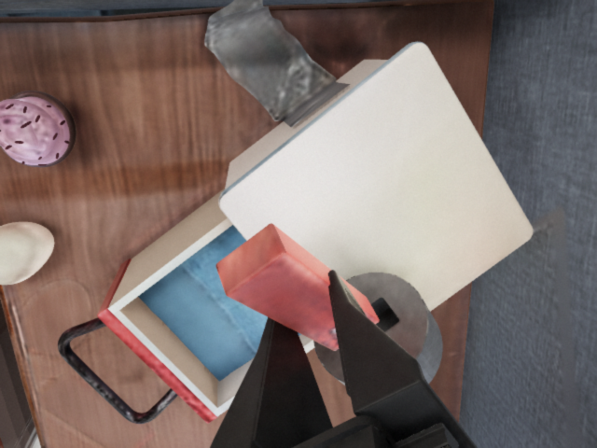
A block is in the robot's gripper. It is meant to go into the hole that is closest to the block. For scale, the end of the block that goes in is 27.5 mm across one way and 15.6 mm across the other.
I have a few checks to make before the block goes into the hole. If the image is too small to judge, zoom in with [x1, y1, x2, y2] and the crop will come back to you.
[230, 210, 440, 420]
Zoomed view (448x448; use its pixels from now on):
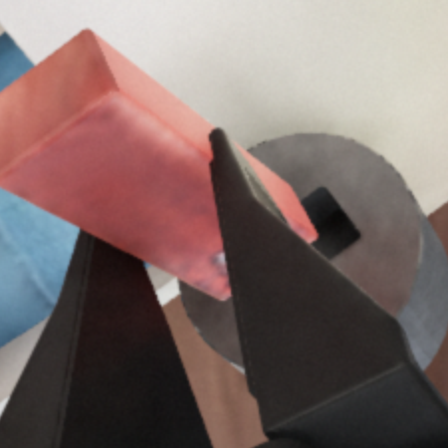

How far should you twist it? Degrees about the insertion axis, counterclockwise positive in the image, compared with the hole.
+6

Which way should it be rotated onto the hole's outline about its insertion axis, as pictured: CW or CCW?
CCW

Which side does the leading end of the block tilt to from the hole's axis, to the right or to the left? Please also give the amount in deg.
right, 5°

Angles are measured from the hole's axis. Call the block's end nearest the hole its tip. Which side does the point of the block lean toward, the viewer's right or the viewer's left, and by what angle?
The viewer's right, 5°

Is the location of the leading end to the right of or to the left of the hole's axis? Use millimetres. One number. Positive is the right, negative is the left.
-6.6

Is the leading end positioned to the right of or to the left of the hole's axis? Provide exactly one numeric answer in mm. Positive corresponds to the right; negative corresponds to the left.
-6.6

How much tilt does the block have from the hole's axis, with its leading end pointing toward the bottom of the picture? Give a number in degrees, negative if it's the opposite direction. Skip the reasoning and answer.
-5

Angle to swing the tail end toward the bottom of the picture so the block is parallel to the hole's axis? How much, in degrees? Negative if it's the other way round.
-5

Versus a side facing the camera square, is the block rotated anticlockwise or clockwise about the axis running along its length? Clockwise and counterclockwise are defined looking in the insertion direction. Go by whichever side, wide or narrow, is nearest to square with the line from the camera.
clockwise

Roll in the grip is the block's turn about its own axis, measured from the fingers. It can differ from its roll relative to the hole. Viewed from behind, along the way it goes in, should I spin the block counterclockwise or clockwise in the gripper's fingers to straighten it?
clockwise

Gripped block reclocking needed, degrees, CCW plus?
-6°

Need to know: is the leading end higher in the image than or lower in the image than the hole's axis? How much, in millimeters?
lower, 0.7 mm

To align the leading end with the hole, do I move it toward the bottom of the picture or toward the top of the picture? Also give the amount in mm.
up, 0.7 mm

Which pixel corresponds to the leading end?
(257, 243)

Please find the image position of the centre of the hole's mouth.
(292, 245)

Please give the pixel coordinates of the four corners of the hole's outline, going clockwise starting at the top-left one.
(226, 255), (323, 183), (363, 236), (260, 310)

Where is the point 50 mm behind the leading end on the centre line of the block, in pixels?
(146, 173)

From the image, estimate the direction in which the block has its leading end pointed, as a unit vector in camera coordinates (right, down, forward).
[0.51, 0.43, 0.75]

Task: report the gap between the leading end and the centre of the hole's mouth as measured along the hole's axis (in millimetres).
6.2 mm

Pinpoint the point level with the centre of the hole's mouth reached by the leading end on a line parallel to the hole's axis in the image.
(266, 253)

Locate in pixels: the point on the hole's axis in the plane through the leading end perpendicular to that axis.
(284, 235)
